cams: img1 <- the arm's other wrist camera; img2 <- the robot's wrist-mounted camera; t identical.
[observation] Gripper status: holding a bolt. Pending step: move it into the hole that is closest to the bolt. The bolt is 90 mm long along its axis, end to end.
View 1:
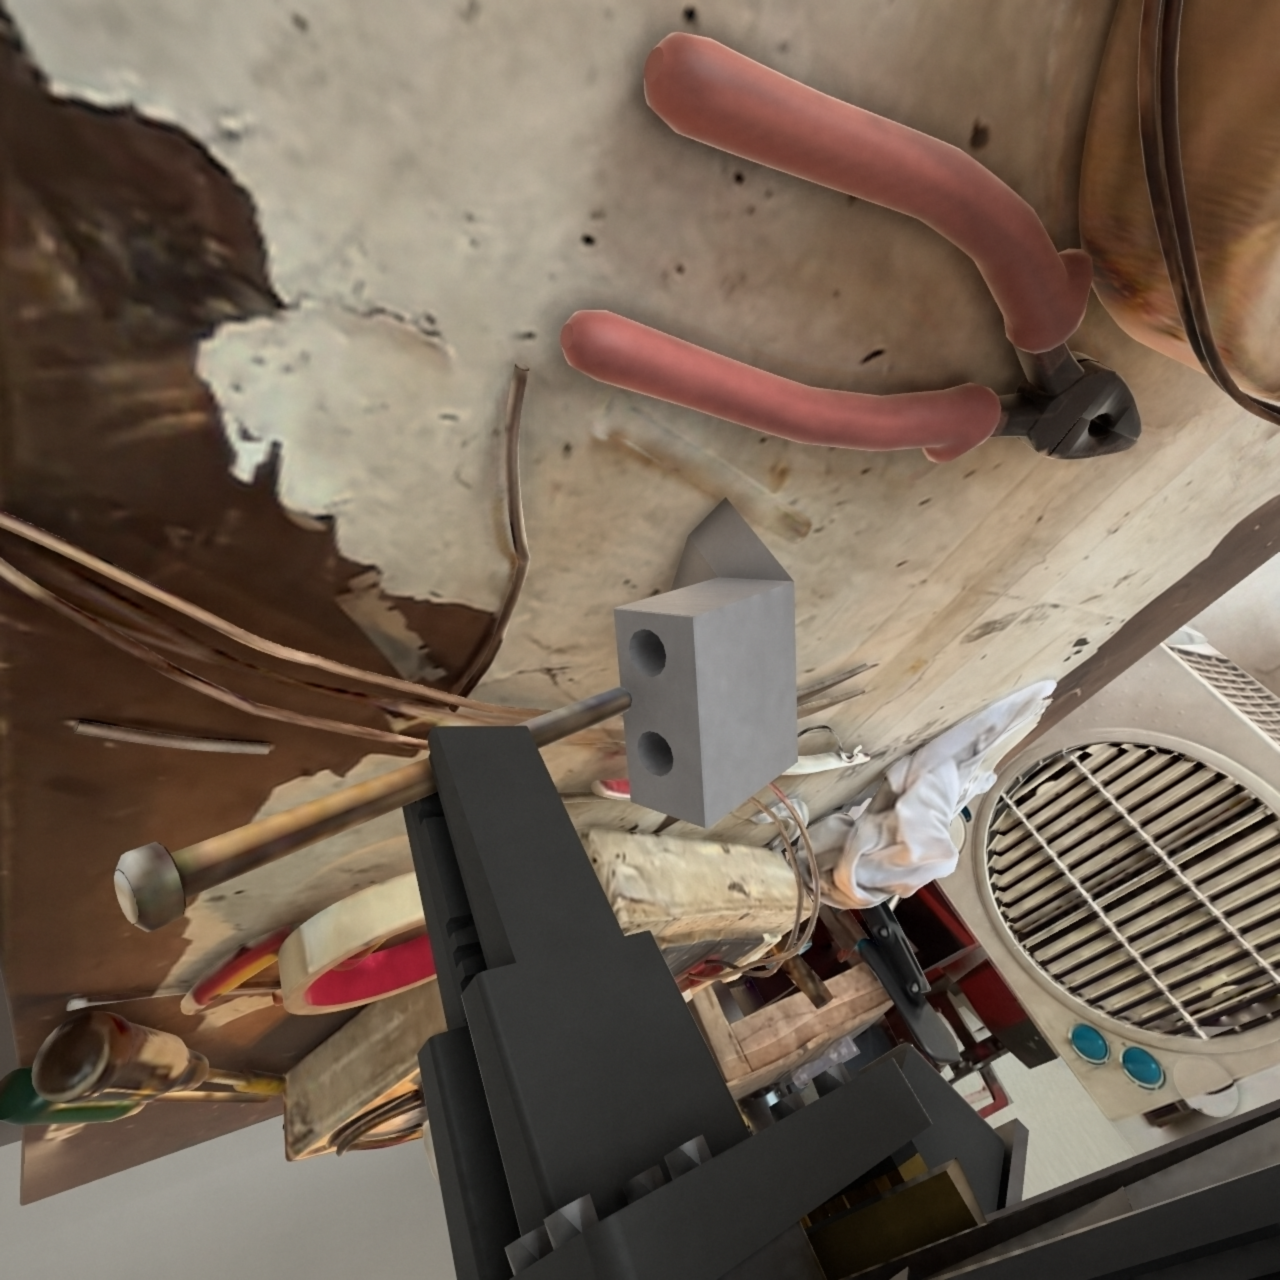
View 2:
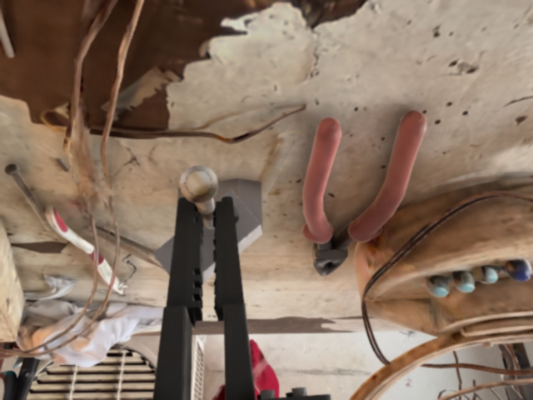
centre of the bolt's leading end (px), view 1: (624, 698)
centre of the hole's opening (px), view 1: (647, 653)
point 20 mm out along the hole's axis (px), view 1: (581, 678)
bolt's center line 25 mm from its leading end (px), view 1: (542, 731)
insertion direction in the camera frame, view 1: [0.66, -0.23, 0.72]
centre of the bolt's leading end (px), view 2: (211, 223)
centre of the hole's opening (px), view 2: (227, 215)
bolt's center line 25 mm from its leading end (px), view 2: (209, 216)
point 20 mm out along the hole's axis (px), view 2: (223, 208)
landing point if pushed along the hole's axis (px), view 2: (213, 225)
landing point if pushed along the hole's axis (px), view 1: (647, 688)

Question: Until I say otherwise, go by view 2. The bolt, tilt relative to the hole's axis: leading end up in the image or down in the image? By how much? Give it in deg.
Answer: 1 degree up

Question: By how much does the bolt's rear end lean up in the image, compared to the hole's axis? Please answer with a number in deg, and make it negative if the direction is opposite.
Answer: -1

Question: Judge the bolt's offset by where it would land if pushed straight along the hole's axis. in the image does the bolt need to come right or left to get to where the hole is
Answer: right

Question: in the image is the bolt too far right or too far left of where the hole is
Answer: too far left

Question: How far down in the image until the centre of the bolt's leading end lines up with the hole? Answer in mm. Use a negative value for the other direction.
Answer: -4.7

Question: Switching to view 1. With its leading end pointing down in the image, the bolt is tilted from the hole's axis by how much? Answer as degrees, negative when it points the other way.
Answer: +2

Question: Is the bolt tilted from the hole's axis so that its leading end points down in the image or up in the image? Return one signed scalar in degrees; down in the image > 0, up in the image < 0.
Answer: +2

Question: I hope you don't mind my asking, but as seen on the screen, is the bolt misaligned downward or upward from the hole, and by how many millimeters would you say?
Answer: Downward, 7.1 mm

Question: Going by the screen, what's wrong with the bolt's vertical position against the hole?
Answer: It's low
